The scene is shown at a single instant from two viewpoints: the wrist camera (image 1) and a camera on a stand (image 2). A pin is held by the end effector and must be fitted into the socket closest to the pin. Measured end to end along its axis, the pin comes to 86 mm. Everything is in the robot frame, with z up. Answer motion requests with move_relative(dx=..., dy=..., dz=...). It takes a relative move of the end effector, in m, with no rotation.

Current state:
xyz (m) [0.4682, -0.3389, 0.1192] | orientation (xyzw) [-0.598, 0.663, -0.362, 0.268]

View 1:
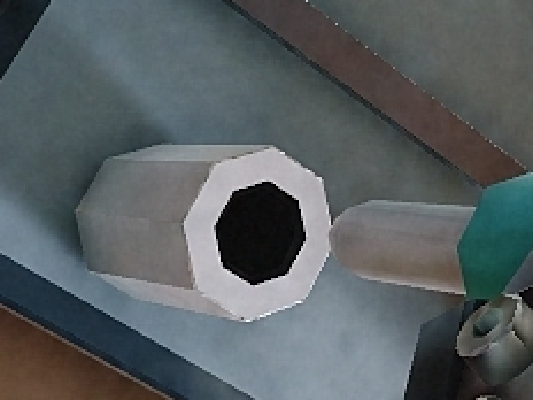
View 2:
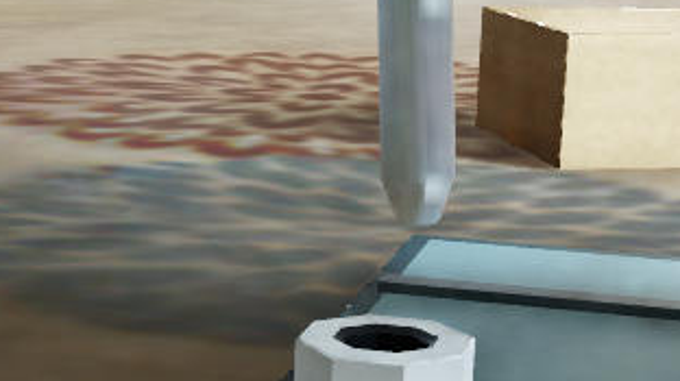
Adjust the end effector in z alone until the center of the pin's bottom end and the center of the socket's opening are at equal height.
move_relative(dx=0.0000, dy=0.0000, dz=-0.0153)

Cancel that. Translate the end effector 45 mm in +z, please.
move_relative(dx=0.0000, dy=0.0000, dz=0.0450)
